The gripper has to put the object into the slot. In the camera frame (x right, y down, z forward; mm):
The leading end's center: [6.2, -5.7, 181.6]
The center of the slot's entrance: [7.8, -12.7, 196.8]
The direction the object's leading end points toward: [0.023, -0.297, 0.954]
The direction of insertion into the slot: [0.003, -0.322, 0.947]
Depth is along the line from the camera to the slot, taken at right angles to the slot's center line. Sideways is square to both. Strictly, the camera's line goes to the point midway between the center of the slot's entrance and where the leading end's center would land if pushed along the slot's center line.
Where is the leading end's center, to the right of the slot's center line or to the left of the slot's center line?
left

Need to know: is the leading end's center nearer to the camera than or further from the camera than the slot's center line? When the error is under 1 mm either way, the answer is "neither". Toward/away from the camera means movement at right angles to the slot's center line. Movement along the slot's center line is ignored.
further

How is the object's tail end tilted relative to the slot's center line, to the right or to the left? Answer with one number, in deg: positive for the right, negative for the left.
-1

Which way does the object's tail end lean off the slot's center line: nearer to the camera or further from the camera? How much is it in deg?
2 degrees nearer
